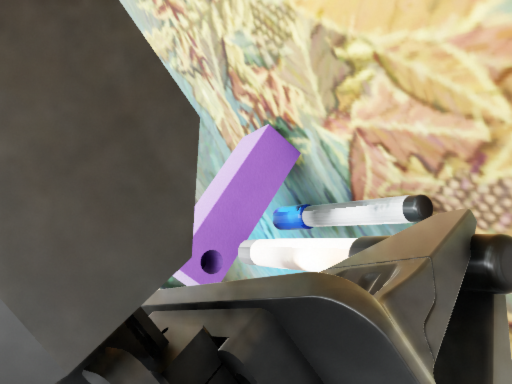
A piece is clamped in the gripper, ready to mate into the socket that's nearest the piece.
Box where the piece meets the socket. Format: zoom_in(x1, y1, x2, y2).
zoom_in(140, 160, 280, 300)
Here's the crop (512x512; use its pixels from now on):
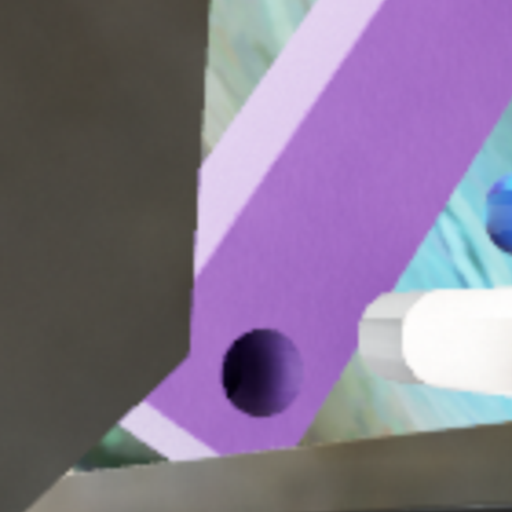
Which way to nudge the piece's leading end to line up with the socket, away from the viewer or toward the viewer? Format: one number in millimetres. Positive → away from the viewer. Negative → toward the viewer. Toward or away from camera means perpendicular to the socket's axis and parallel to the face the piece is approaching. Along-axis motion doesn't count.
-5.4
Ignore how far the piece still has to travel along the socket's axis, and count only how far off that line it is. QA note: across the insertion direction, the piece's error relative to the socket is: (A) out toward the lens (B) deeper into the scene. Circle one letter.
B
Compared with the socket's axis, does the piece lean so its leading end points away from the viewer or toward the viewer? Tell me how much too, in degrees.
0.3° away
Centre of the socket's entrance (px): (263, 372)
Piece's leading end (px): (392, 335)
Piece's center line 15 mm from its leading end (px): (444, 338)
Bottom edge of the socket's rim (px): (260, 418)
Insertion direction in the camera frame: [-0.46, 0.12, 0.88]
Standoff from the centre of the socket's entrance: 32.5 mm
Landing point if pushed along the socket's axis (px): (298, 335)
